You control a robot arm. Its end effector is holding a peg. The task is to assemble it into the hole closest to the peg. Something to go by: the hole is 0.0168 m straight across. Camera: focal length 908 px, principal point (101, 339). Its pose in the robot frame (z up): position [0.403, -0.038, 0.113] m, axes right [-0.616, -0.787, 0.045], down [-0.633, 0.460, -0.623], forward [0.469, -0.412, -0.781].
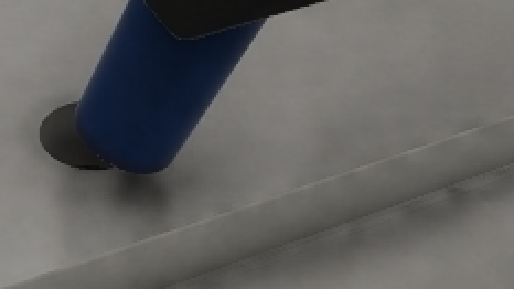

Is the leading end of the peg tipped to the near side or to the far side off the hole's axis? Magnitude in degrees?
far side, 6 degrees
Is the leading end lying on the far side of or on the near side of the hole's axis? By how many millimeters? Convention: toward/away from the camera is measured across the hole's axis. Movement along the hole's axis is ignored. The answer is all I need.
near side, 8.5 mm
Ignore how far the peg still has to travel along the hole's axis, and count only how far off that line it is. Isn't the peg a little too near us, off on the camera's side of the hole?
Yes
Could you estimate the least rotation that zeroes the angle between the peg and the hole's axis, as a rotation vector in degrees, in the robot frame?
[-11, 17, 0]
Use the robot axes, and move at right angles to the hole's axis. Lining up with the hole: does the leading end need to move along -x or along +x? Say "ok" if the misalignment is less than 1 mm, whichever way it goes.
+x
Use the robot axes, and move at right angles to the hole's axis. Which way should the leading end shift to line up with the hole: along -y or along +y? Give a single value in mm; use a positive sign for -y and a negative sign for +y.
+1.8
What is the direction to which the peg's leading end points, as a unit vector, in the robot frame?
[0.29, 0.19, -0.94]
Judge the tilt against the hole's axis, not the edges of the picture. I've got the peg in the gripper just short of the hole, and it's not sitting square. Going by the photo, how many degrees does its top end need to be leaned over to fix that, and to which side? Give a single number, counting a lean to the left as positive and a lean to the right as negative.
19°
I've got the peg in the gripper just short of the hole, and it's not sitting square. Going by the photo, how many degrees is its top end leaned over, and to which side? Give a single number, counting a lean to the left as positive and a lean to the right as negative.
-19°
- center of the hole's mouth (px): (92, 133)
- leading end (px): (125, 132)
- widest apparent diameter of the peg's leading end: 110 px
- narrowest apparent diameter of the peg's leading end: 72 px
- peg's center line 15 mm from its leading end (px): (169, 57)
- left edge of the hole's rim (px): (39, 130)
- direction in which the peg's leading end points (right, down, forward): [-0.37, 0.49, 0.79]
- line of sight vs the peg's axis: 49 degrees
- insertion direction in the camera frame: [-0.04, 0.62, 0.78]
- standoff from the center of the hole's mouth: 7.3 mm
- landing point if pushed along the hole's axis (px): (122, 171)
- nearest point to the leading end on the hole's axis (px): (94, 95)
